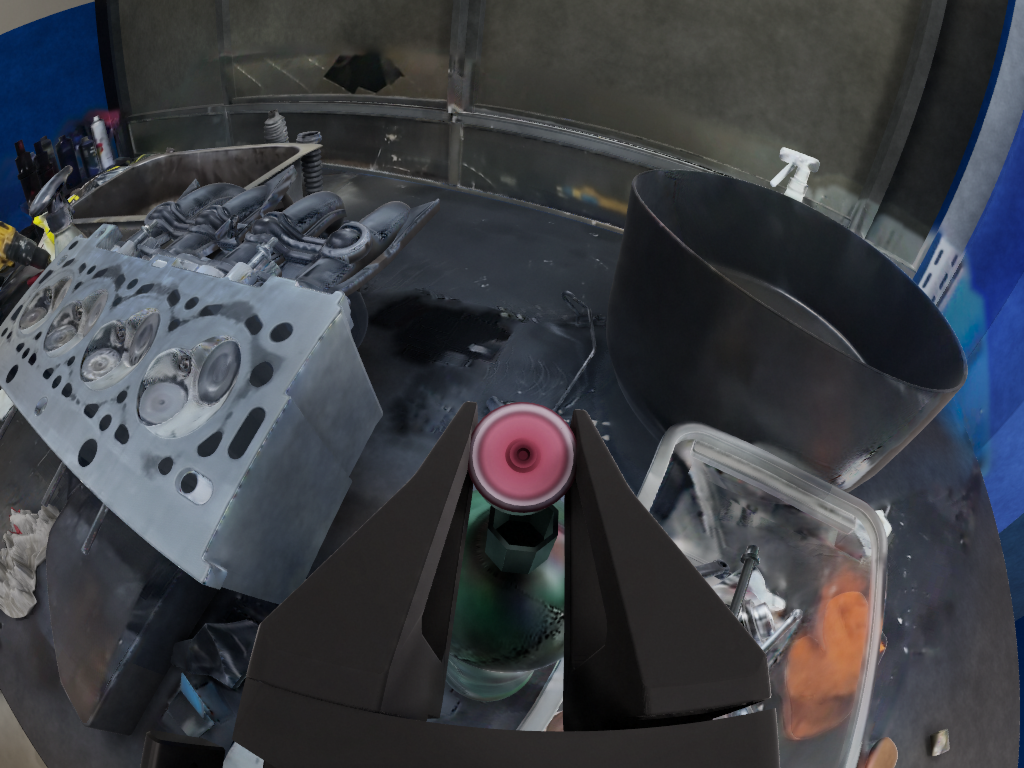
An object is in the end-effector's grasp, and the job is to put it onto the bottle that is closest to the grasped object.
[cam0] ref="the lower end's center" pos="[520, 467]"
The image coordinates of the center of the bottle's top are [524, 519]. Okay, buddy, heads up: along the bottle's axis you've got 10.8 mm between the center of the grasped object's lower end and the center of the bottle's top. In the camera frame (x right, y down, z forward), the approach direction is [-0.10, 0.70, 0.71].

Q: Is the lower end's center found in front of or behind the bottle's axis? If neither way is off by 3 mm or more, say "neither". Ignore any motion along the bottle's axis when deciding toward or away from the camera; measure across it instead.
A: behind
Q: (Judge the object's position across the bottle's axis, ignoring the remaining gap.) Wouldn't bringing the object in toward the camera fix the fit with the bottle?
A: Yes
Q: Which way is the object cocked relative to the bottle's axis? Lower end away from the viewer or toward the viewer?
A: away
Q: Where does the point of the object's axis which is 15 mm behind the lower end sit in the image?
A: [522, 458]
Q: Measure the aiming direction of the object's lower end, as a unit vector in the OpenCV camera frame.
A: [-0.01, 0.32, 0.95]
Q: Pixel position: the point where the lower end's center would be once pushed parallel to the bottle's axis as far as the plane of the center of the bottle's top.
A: [516, 488]
